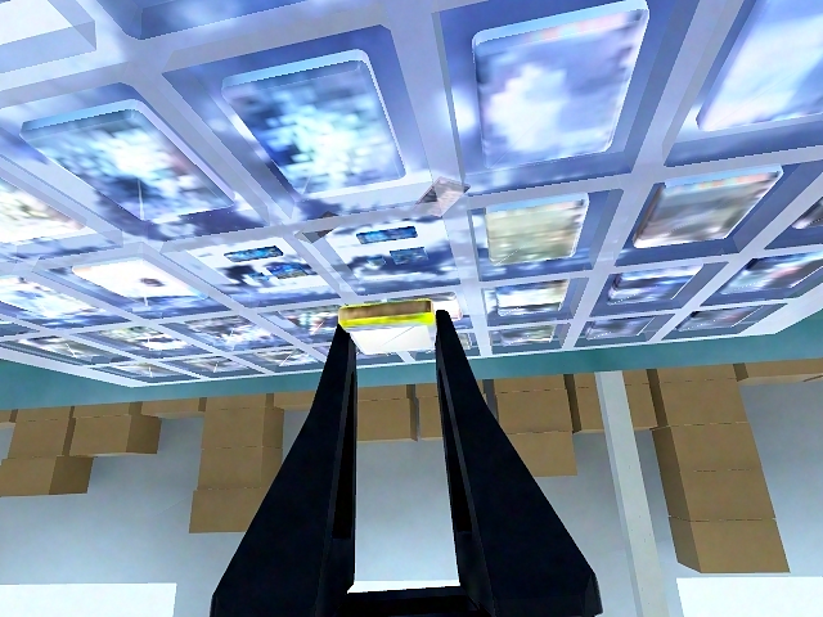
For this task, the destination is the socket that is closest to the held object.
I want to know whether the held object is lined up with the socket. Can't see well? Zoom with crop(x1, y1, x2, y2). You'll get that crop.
crop(220, 130, 510, 420)
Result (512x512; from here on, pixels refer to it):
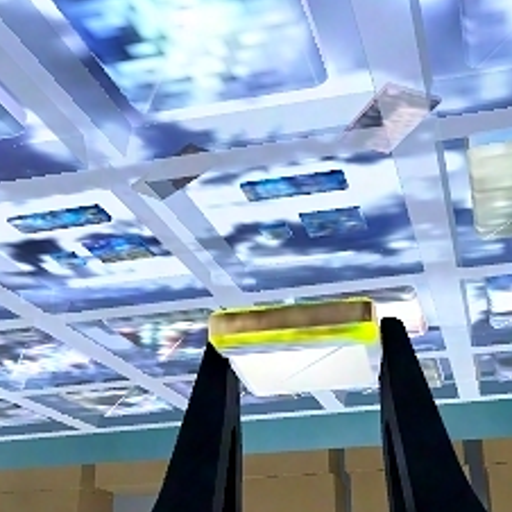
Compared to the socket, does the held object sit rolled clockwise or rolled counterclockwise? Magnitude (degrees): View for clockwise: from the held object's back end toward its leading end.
5.0 degrees clockwise
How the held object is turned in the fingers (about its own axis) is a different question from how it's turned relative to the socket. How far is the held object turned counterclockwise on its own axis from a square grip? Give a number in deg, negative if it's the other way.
7.4
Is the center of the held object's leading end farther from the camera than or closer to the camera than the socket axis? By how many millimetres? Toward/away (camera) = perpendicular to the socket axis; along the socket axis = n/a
8 mm farther
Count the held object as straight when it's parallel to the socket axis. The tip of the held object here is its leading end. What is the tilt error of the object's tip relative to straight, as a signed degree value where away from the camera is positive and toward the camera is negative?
+1.7°
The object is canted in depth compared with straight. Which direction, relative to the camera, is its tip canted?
Away from the camera
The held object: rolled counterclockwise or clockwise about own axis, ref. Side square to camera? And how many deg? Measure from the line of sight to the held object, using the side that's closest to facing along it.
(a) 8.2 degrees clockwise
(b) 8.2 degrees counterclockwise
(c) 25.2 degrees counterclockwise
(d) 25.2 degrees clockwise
b
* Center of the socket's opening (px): (303, 233)
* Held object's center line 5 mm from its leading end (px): (306, 364)
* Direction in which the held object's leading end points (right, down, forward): [-0.05, -0.93, 0.37]
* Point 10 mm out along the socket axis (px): (305, 288)
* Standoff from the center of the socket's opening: 16 mm
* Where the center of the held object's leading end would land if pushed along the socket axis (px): (303, 253)
